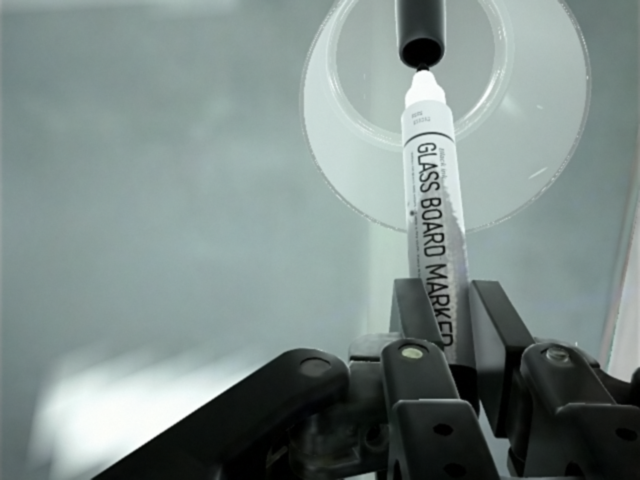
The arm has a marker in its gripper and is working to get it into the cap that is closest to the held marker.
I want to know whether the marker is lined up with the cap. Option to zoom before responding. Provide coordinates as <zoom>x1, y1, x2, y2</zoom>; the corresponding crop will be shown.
<zoom>350, 0, 520, 170</zoom>
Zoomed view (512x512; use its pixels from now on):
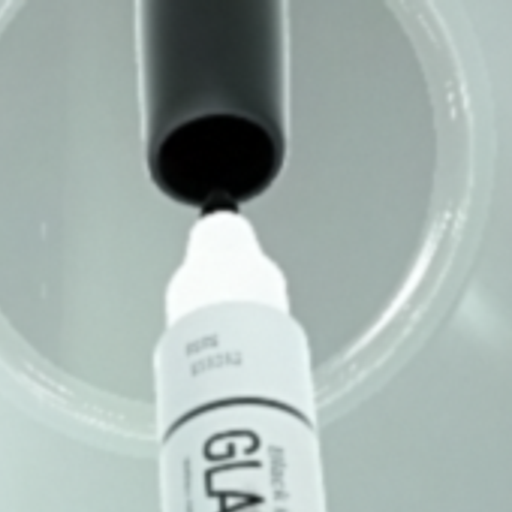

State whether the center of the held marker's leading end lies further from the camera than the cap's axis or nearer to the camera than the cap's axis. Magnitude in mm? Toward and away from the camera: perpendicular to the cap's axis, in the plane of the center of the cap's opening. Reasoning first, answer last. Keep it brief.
Leading end at [218, 192], cap at [216, 159]
Gap along the axis ≈ 9.4 mm
Pushed straight in, it lands at [215, 131]
Its miss has a component of 27.6 px nearer to the camera
Scale that way ≈ 6.63 px/mm
Offset = 27.6 / 6.63 = 4.2 mm
Answer: Nearer, 4.2 mm

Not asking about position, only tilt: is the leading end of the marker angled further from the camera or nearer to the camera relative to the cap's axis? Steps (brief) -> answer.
If it were straight, the marker would be seen about 45° from end-on
It's seen about 43° from end-on
Its tail end leans 45 - 43 = 2° nearer to the camera, so its leading end points further from the camera
Answer: Further

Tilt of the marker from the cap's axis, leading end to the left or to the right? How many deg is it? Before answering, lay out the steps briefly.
Leading end at [218, 192]
30 mm back along its center line: [234, 397]
If it were straight, that would be at [225, 405]
The difference has a component of 9.0 px to the right
At about 9.93 px/mm, that's 9.0 / 9.93 = 0.9 mm
Its tail end leans asin(0.9 / 30) = 2° that way, so its leading end points to the left
Answer: Left, 2°
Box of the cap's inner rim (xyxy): [156, 114, 275, 202]
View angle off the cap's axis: 44°
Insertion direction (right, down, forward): [0.05, -0.86, 0.51]
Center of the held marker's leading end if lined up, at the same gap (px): [218, 219]
